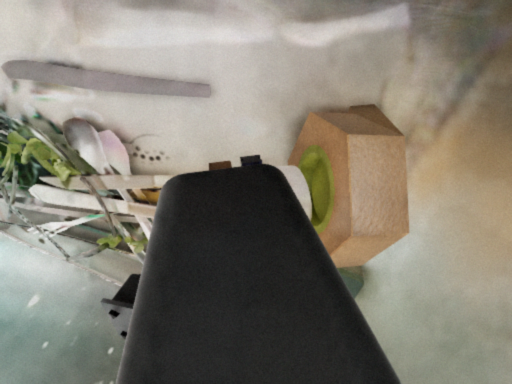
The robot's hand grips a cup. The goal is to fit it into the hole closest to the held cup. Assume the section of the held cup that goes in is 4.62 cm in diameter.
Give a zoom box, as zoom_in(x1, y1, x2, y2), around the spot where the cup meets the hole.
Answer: zoom_in(220, 140, 370, 290)
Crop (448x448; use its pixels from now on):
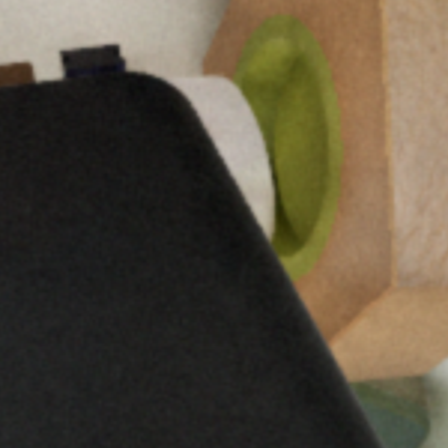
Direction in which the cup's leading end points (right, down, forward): [0.96, -0.19, 0.21]
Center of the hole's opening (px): (275, 148)
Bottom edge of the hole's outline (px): (277, 258)
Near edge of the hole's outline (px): (328, 146)
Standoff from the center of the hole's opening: 9 mm
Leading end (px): (235, 168)
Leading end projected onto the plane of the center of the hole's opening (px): (271, 168)

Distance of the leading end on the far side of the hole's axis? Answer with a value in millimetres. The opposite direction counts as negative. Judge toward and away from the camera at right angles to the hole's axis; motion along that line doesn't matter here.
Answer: +2
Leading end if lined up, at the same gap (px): (238, 149)
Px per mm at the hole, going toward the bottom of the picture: 4.3

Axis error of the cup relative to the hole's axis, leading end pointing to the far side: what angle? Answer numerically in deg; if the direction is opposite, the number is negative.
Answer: -2

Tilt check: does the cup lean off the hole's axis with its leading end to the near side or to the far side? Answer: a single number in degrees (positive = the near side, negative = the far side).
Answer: +2
